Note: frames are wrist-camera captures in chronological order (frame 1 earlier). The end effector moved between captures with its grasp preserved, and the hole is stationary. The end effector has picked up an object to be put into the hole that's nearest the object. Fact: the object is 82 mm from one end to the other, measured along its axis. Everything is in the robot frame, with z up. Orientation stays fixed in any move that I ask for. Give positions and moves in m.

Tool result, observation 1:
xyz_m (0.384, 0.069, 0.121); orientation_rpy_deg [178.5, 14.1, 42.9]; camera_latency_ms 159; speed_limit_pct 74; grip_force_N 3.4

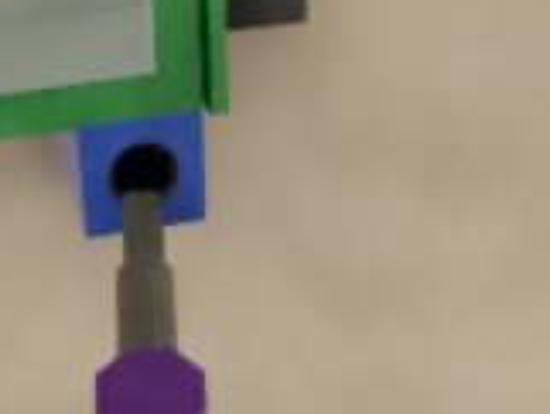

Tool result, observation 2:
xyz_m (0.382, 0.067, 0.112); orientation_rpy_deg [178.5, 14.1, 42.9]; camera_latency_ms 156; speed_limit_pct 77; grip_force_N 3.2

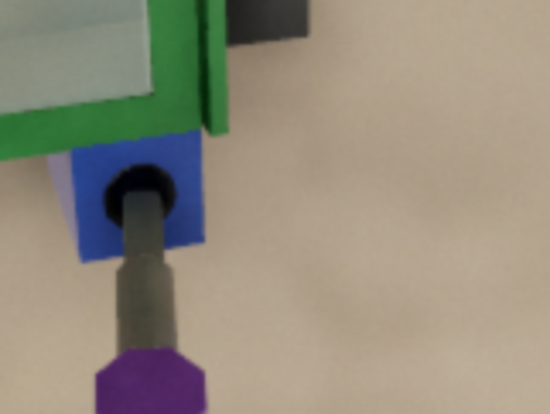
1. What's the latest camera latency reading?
156 ms

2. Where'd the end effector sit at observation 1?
(0.384, 0.069, 0.121)

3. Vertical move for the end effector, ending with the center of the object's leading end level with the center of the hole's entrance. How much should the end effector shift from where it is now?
(0.000, 0.000, -0.002)

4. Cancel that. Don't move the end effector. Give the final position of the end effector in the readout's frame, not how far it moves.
(0.382, 0.067, 0.112)
